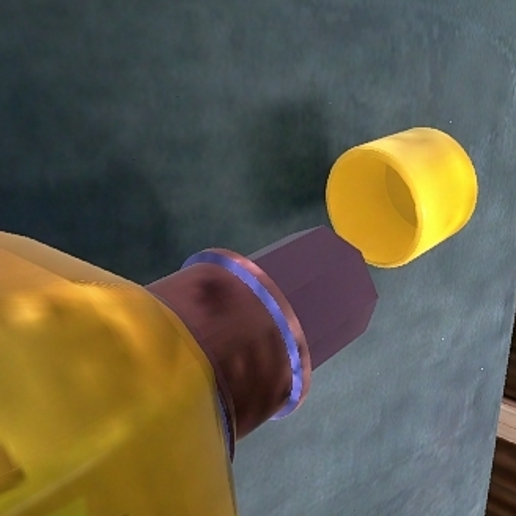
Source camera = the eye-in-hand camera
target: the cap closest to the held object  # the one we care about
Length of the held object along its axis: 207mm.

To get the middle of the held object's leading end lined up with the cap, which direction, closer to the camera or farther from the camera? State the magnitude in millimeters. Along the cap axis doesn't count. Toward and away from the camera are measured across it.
4.3 mm farther

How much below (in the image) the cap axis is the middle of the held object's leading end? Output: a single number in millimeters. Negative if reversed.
9.6

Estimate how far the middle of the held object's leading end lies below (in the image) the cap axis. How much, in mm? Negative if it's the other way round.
9.6

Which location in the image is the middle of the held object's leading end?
(329, 281)

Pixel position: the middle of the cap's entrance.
(370, 210)

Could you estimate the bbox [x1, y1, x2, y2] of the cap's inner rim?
[329, 155, 416, 262]

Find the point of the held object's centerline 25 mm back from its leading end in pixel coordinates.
(235, 337)

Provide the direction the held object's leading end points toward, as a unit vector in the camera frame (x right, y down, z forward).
[0.64, -0.38, 0.67]

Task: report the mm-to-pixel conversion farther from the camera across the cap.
3.2

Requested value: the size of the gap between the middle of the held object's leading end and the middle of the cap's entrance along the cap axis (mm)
24.8

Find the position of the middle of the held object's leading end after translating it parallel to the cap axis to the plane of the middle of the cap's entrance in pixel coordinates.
(401, 241)
